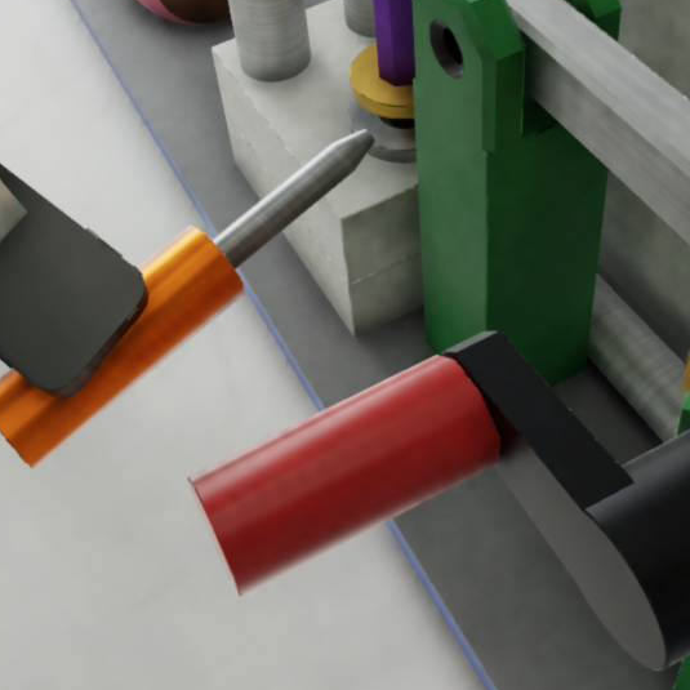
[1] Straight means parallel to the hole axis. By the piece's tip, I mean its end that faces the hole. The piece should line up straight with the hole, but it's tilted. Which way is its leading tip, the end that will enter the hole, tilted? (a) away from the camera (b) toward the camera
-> a
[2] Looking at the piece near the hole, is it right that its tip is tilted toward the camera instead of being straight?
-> No
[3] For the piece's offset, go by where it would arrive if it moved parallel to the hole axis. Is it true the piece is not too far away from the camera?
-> No
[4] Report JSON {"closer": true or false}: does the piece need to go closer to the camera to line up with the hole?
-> {"closer": true}
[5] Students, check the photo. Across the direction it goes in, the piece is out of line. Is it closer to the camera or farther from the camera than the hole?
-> Farther
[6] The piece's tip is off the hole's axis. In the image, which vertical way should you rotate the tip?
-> Down
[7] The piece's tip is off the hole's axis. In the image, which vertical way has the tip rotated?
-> Up
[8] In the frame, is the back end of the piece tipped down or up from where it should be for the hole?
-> down
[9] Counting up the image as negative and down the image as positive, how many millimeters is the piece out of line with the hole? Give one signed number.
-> +8 mm
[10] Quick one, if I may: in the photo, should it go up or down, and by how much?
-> Up, 8 mm
